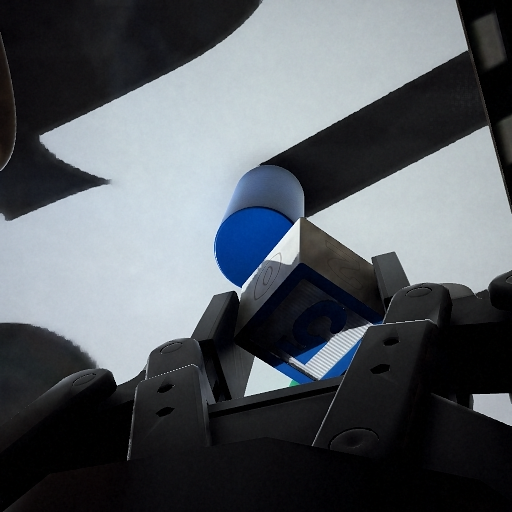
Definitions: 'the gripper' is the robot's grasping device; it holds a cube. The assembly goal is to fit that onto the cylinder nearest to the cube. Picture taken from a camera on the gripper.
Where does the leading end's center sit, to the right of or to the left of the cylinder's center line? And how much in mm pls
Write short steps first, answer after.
Leading end at [309, 278], cylinder at [258, 250]
Gap along the axis ≈ 15.1 mm
Pushed straight on, it lands at [308, 260]
Its miss has a component of 50.9 px to the right
Scale that way ≈ 3.08 px/mm
Offset = 50.9 / 3.08 = 16.5 mm
Answer: Right, 16.5 mm

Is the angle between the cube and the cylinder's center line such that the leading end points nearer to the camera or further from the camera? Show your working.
If it were straight, the cube would be seen about 23° from end-on
It's seen about 28° from end-on
Its back end leans 28 - 23 = 5° further from the camera, so its leading end points nearer to the camera
Answer: Nearer

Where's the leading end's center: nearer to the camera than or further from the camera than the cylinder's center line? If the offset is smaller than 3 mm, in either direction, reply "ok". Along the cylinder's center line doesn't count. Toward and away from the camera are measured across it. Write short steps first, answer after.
Leading end at [309, 278], cylinder at [258, 250]
Gap along the axis ≈ 15.1 mm
Pushed straight on, it lands at [308, 260]
Its miss has a component of 6.0 px further from the camera
Scale that way ≈ 2.88 px/mm
Offset = 6.0 / 2.88 = 2.1 mm
Answer: ok

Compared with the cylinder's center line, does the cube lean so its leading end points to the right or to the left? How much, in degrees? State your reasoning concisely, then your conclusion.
Leading end at [309, 278]
20 mm back along its center line: [310, 313]
If it were straight, that would be at [310, 307]
The difference has a component of 0.8 px to the right
At about 3.69 px/mm, that's 0.8 / 3.69 = 0.2 mm
Its back end leans asin(0.2 / 20) = 1° that way, so its leading end points to the left
Answer: Left, 1 deg
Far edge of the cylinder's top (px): [256, 292]
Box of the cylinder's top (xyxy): [213, 207, 303, 292]
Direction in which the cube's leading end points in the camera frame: [0.06, -0.44, 0.90]
